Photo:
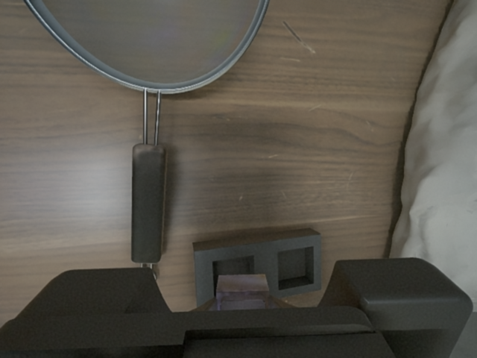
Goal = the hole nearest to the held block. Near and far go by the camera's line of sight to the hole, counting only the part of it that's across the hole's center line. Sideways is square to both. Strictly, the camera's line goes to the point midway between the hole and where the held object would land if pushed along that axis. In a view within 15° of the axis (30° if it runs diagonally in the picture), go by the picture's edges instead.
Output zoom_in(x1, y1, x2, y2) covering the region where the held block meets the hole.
zoom_in(180, 210, 300, 330)
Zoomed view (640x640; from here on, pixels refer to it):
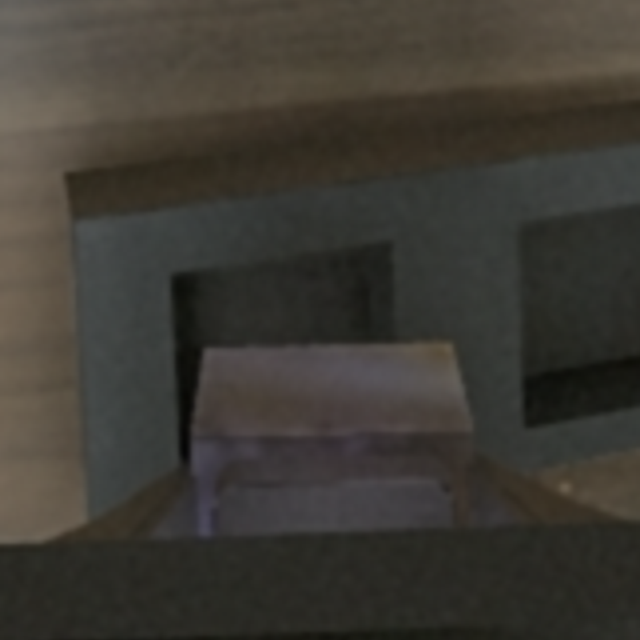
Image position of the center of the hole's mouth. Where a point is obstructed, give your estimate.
x=288, y=366
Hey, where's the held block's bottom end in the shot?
x=330, y=462
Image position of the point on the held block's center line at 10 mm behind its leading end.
x=332, y=513
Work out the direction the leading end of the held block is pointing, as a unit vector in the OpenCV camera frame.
[-0.01, -0.10, 1.00]
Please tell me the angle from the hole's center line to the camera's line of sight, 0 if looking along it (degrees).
31
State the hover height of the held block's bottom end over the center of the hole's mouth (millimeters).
23.9
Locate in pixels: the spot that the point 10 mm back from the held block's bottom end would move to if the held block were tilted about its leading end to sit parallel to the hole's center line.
x=352, y=510
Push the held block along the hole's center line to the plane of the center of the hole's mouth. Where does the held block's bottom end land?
x=287, y=369
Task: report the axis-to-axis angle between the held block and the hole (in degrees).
14
